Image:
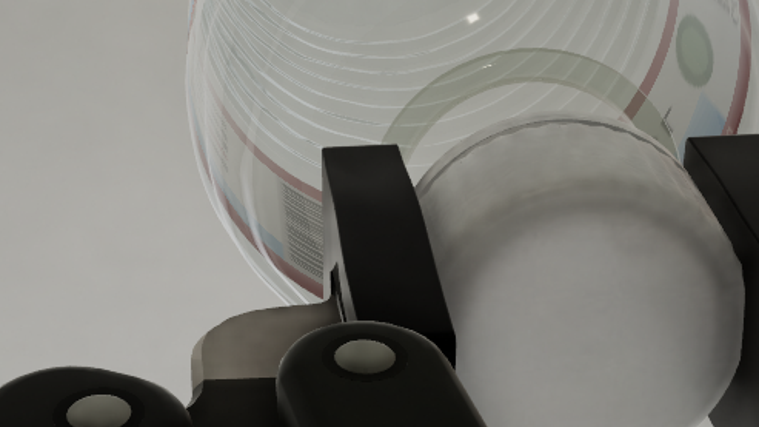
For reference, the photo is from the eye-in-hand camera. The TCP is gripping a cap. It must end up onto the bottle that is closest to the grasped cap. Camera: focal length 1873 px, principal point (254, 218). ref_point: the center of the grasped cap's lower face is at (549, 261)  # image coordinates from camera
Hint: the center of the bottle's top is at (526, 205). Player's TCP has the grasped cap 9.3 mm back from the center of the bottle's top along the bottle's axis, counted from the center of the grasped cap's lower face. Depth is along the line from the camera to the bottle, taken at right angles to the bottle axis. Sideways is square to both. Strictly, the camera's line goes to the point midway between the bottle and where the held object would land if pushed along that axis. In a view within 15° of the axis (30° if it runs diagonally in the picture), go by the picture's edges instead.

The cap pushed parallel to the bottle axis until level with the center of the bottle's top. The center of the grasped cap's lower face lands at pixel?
(533, 222)
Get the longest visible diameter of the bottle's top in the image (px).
321 px
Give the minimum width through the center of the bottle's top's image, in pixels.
291 px
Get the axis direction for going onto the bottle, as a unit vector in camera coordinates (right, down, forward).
[-0.02, -0.37, 0.93]
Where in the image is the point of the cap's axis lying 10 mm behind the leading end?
(570, 309)
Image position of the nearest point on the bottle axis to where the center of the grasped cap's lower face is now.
(543, 243)
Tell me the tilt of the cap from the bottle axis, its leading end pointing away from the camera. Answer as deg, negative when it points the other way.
-1
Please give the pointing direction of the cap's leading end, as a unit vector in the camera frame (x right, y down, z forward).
[-0.03, -0.38, 0.92]
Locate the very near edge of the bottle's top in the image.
(465, 66)
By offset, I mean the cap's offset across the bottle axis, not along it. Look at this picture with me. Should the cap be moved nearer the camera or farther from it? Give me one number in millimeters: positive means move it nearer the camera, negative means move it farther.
+1.9 mm
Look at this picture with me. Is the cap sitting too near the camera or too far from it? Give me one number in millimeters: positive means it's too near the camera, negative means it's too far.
-1.9 mm
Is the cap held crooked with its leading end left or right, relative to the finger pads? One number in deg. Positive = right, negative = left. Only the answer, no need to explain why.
1
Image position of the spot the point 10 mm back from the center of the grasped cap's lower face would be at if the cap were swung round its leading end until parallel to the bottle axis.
(570, 307)
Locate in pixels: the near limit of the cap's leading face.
(490, 124)
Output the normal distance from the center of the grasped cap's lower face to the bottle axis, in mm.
1.9 mm
